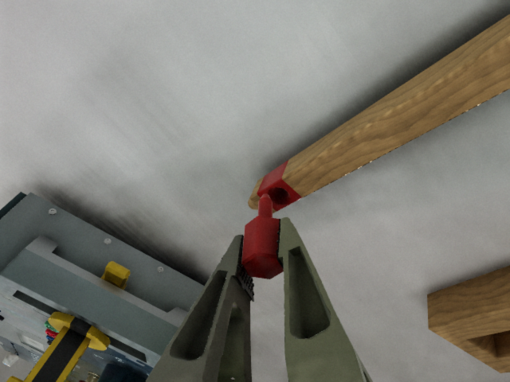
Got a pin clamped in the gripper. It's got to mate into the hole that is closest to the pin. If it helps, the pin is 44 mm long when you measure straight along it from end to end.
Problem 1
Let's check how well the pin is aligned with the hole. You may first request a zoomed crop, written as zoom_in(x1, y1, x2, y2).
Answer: zoom_in(220, 140, 320, 240)
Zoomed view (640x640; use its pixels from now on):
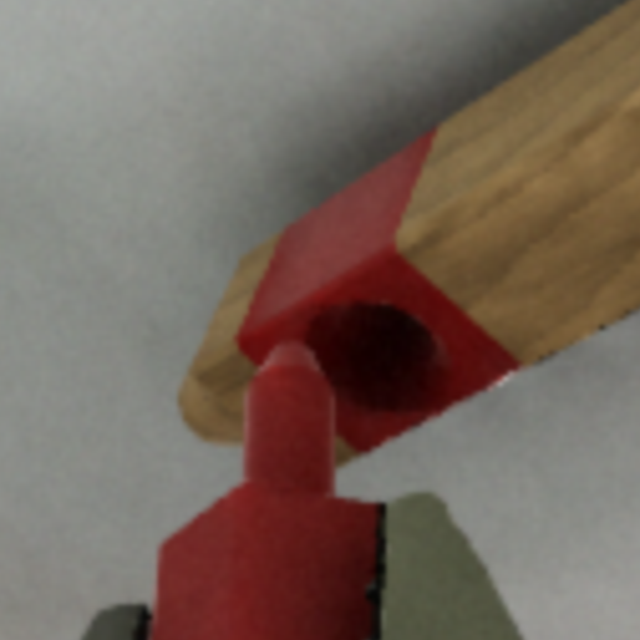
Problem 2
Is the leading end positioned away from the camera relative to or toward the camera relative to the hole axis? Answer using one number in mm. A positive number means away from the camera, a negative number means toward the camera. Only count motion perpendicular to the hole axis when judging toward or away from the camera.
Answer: -2.1
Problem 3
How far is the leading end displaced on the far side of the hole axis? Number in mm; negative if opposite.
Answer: -2.1
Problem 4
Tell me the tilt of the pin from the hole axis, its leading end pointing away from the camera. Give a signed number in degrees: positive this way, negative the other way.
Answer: 7
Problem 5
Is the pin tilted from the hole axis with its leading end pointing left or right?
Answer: Left
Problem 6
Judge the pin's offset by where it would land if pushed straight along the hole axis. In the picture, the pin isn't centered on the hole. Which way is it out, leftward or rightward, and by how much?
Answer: Leftward, 6.7 mm
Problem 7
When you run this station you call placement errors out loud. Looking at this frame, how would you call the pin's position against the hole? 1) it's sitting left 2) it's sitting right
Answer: 1
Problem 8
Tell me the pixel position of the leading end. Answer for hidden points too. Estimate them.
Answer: (291, 354)
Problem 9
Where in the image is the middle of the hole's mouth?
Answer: (378, 358)
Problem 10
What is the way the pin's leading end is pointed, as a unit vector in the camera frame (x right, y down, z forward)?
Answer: [0.04, -0.67, 0.74]
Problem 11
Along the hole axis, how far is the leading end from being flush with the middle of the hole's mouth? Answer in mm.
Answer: 5.0 mm
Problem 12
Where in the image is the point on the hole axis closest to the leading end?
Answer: (361, 401)
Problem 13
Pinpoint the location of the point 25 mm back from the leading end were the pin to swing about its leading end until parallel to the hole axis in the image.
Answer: (191, 591)
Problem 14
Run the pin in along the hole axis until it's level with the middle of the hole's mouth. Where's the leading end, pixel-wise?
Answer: (309, 312)
